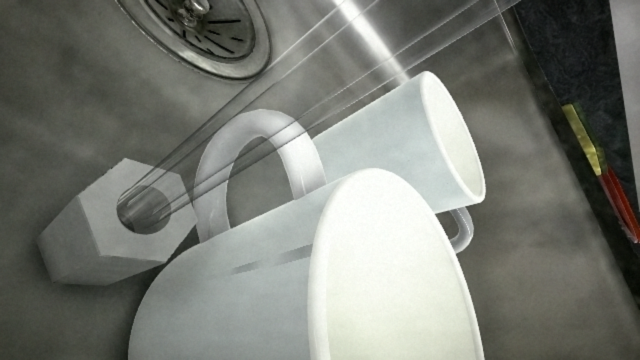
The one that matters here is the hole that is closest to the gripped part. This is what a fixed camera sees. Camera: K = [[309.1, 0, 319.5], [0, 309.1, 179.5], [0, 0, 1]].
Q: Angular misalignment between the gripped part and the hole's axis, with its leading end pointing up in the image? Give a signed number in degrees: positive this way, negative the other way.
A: -1
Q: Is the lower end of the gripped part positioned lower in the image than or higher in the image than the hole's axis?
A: lower
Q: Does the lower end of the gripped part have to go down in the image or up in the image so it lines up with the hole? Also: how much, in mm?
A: up, 0.9 mm
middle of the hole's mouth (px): (145, 209)
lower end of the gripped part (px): (140, 208)
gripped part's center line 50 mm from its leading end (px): (271, 112)
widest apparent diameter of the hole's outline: 55 px
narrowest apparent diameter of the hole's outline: 49 px
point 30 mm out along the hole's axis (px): (207, 167)
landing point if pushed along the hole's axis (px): (137, 210)
